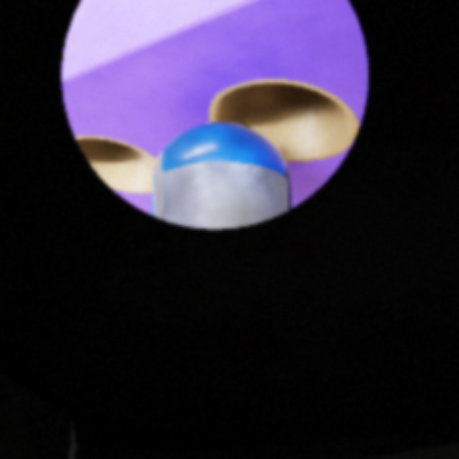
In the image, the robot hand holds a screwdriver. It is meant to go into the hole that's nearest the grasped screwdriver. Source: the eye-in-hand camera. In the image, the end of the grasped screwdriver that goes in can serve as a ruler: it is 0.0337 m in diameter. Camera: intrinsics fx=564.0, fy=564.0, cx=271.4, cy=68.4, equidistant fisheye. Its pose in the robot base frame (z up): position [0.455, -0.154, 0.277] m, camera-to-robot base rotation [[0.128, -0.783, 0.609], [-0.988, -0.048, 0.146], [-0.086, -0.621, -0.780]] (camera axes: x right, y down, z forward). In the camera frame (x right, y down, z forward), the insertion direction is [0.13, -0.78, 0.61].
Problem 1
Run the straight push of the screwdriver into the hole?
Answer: No. Tilt the screwdriver's tail end 11° to the left, pivoting on its leading end. Shift the screwdriver 15 mm to the right and 4 mm toward the viewer. Then slide it straight in.
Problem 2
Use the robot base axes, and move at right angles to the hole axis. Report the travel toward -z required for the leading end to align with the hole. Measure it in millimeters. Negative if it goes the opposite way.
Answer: -1
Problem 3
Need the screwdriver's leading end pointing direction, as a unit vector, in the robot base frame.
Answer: [0.98, 0.18, 0.06]
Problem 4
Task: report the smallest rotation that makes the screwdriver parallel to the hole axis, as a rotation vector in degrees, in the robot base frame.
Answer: [0, 4, -10]
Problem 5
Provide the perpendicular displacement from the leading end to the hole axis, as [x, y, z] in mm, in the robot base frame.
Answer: [0.0, -15.8, 1.2]
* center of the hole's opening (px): (282, 125)
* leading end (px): (220, 133)
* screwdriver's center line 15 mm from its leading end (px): (221, 187)
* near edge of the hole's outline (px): (293, 84)
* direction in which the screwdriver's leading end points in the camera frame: [-0.05, -0.82, 0.57]
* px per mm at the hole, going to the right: 4.0
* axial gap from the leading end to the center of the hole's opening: 3 mm
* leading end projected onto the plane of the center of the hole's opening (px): (222, 123)
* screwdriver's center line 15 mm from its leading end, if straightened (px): (209, 185)
